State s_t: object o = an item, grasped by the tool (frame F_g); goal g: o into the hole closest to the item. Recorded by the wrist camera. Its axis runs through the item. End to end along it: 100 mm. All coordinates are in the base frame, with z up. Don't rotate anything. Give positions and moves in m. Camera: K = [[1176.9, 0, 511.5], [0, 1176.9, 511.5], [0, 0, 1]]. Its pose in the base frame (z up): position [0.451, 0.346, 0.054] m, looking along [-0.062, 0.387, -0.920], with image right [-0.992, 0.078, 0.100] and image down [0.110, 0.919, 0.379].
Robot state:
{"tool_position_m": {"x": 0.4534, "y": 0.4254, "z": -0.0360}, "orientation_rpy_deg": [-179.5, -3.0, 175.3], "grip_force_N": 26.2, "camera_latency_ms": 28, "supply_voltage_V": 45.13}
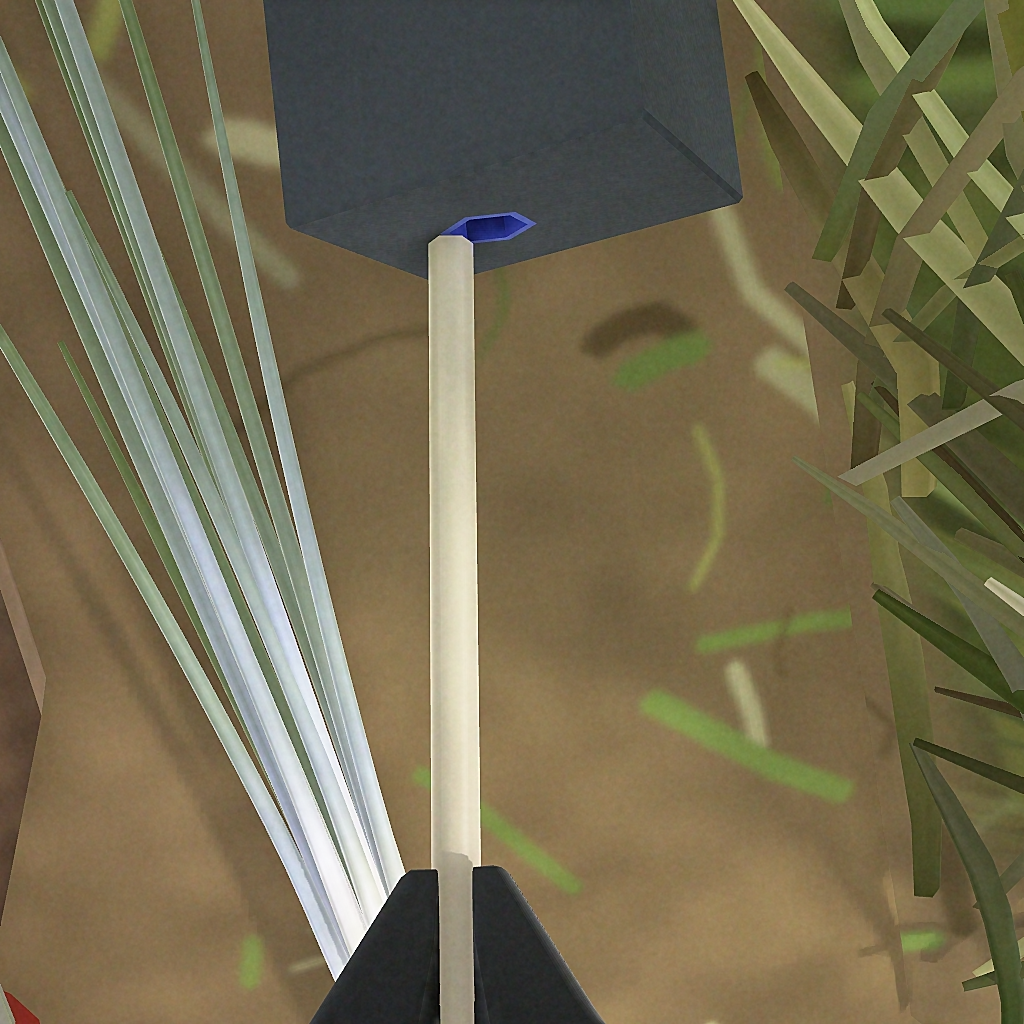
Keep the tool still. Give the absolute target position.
{"x": 0.4534, "y": 0.4254, "z": -0.0360}
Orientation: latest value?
[-179.5, -3.0, 175.3]
